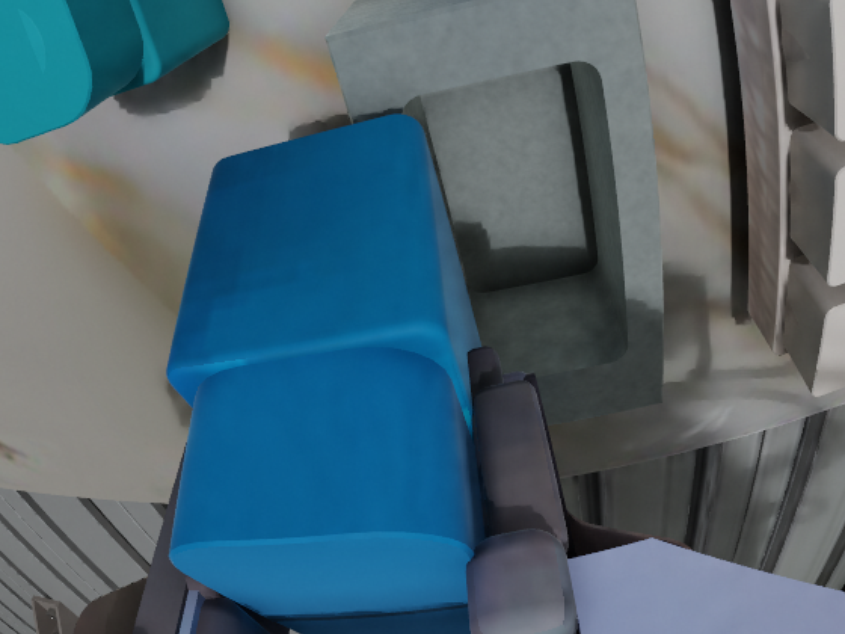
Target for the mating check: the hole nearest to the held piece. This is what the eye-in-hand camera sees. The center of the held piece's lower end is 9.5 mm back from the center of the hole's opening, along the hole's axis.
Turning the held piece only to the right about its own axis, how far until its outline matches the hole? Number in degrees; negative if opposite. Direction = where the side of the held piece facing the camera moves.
-1
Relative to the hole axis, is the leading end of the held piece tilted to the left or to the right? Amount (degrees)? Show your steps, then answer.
Leading end at (368, 282)
50 mm back along its center line: (375, 567)
If it were straight, that would be at (316, 531)
The difference has a component of 49.8 px to the right
At about 8.34 px/mm, that's 49.8 / 8.34 = 6.0 mm
Its back end leans asin(6.0 / 50) = 7° that way, so its leading end points to the left
Final answer: 7° left
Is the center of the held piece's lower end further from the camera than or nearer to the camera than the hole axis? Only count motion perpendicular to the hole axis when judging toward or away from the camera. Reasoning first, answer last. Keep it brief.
Leading end at (368, 282), hole at (531, 247)
Gap along the axis ≈ 9.5 mm
Pushed straight in, it lands at (374, 253)
Its miss has a component of 4.7 px further from the camera
Scale that way ≈ 4.58 px/mm
Offset = 4.7 / 4.58 = 1.0 mm
Final answer: Further
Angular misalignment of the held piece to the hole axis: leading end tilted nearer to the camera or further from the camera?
Nearer
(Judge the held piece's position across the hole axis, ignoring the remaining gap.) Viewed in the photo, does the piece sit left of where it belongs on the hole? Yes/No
Yes
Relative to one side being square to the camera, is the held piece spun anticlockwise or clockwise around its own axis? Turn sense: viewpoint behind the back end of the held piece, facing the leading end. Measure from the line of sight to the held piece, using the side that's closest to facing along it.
Anticlockwise
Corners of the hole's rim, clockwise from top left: (396, 100), (598, 56), (628, 358), (473, 387)
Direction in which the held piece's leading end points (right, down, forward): [-0.01, -0.60, 0.80]
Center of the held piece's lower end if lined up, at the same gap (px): (536, 277)
